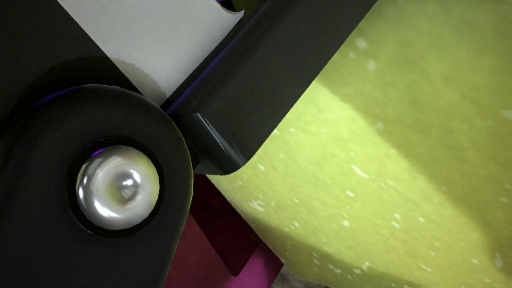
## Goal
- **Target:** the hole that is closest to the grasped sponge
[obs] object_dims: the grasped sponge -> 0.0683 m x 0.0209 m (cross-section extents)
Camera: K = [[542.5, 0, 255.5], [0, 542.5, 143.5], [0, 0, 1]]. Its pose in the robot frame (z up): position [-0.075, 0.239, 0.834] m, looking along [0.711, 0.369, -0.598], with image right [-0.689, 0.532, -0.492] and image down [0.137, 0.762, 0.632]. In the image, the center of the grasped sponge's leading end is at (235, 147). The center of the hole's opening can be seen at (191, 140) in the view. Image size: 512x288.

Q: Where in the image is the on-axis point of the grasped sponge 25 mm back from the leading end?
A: (311, 144)
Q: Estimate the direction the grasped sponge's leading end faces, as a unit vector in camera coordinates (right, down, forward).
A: [-0.58, 0.02, 0.81]
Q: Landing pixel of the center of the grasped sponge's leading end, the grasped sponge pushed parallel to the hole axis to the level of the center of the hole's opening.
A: (211, 147)
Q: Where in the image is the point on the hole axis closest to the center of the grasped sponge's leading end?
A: (215, 139)
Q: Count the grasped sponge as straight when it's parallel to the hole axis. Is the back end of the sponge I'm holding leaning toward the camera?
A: Yes.
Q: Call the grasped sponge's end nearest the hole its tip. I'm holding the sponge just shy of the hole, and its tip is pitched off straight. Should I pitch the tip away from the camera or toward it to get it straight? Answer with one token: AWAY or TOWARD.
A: TOWARD
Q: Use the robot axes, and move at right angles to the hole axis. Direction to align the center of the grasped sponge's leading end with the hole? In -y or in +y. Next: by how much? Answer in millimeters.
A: -y, 5 mm
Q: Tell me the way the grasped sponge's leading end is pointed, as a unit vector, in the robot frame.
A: [0.98, 0.01, -0.18]
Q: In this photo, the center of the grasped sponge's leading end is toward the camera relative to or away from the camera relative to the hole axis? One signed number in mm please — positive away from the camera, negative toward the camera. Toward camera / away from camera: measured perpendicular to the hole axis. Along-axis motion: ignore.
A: 6
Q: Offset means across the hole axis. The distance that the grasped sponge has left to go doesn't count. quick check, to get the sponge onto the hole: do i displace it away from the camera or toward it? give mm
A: toward the camera, 6 mm
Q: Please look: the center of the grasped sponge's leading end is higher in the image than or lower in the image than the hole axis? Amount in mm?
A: lower, 2 mm
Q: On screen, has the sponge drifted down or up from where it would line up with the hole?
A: Down
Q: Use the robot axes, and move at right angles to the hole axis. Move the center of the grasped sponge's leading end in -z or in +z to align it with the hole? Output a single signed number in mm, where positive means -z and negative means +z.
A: -4
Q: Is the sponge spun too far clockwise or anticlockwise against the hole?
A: anticlockwise
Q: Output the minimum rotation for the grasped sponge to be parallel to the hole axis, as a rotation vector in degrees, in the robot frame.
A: [-2, -10, -9]
